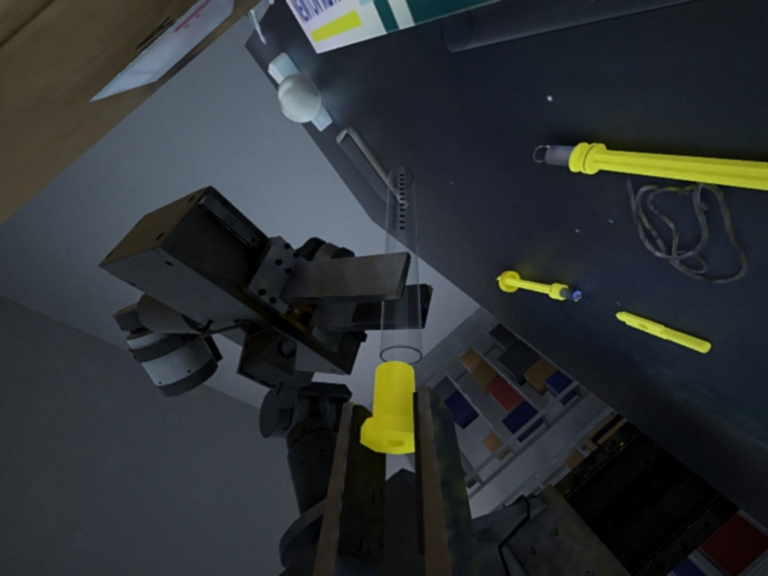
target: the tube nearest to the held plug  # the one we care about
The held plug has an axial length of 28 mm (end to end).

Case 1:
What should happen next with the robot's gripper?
Tilt the held plug's rear end 6° farther from the camera, pivoting on its leading end. Shift the held plug 2.6 mm right and 2.5 mm farther from the camera. Then push it straight in.
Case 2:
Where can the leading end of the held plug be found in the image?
(394, 371)
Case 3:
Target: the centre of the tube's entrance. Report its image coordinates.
(401, 357)
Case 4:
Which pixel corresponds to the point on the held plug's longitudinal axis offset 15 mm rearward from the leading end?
(394, 406)
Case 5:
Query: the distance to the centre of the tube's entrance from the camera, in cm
14.0 cm
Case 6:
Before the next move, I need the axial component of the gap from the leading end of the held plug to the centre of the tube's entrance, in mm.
7.6
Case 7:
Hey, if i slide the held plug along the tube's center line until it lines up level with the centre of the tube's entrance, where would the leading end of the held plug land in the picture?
(395, 354)
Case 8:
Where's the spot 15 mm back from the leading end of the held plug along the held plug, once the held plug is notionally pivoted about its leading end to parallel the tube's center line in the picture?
(394, 407)
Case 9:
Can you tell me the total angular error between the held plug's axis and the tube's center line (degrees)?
6
